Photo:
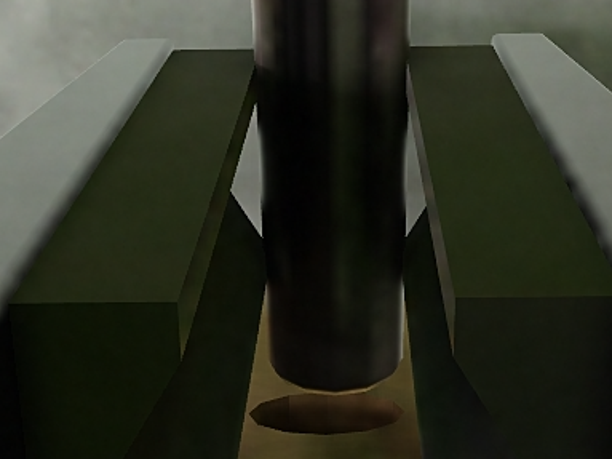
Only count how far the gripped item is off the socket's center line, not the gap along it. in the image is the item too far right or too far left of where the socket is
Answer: too far right
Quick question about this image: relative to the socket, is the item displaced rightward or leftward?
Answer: It's displaced rightward.
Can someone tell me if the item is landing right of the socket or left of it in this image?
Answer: It's landing right of it.
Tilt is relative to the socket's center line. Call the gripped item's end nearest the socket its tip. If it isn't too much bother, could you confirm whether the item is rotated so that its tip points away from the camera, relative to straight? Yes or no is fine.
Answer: Yes
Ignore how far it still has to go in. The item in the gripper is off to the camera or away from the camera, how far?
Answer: Away from the camera, 2 mm.
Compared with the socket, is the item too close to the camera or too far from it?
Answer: Too far
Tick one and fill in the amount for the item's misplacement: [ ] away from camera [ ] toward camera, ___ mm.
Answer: Away from camera, 2 mm
